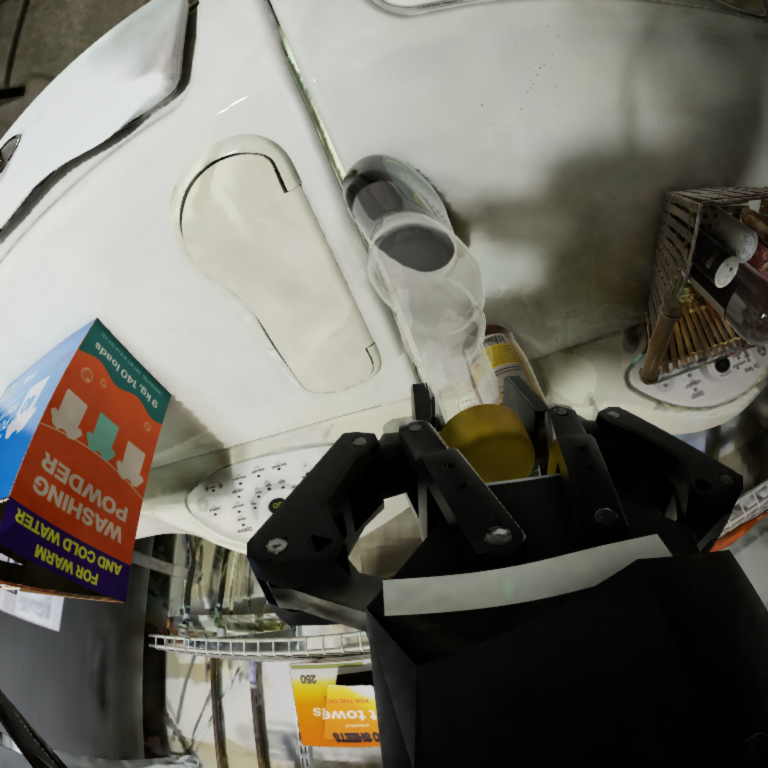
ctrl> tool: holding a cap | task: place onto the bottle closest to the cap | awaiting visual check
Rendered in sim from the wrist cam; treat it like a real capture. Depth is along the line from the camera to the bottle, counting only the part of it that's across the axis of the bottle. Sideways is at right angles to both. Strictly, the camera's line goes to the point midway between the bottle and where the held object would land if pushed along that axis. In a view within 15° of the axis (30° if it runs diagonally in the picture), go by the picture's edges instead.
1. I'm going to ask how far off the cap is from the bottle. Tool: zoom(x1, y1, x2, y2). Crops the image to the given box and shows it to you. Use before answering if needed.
zoom(410, 320, 590, 500)
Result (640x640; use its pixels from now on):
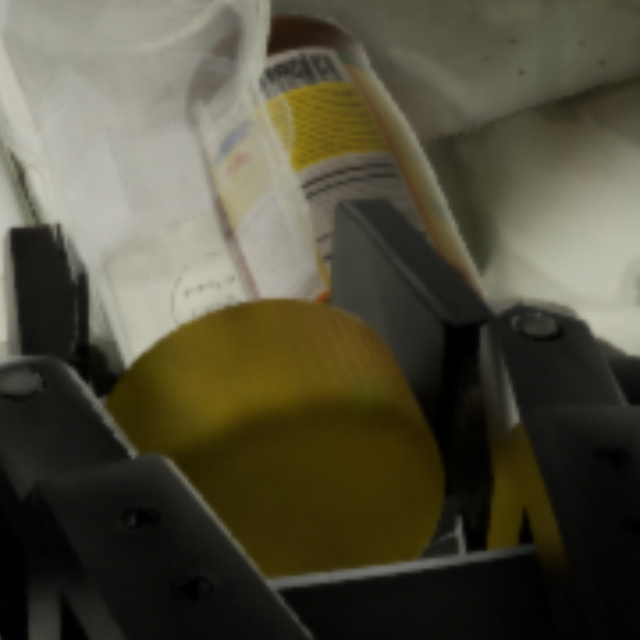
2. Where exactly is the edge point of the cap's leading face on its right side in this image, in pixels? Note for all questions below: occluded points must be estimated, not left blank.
[400, 376]
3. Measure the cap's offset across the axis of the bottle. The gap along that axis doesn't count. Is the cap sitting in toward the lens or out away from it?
out
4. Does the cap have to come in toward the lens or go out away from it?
in
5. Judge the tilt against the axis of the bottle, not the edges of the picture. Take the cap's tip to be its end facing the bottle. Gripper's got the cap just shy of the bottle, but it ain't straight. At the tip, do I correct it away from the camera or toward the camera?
Toward
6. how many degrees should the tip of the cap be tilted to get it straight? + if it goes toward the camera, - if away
+18°
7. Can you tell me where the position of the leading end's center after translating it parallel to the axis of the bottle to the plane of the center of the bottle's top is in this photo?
[213, 305]
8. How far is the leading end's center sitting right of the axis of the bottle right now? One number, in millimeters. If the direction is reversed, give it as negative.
0.3
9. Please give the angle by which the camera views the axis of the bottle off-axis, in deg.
53
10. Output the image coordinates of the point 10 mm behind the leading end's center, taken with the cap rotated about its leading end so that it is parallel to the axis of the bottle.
[275, 506]
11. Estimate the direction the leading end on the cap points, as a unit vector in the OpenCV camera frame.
[-0.02, -0.51, 0.86]
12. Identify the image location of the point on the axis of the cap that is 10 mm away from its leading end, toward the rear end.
[273, 489]
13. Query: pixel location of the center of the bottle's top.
[200, 275]
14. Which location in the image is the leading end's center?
[251, 428]
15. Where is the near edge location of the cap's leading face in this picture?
[212, 307]
